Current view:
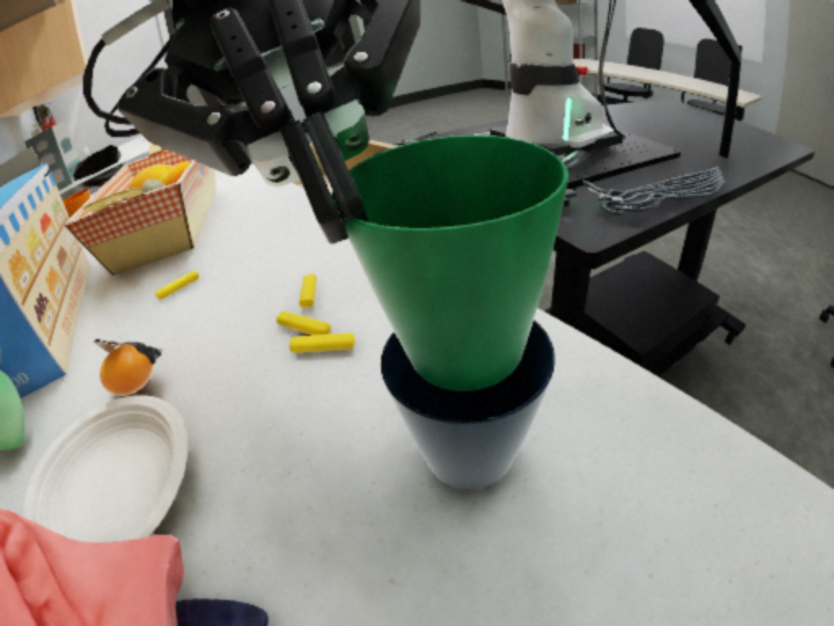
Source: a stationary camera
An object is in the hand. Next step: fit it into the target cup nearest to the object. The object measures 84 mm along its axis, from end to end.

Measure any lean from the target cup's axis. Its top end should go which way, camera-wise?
Away from the camera.
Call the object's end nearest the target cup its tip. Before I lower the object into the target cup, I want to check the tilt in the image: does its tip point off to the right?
Yes
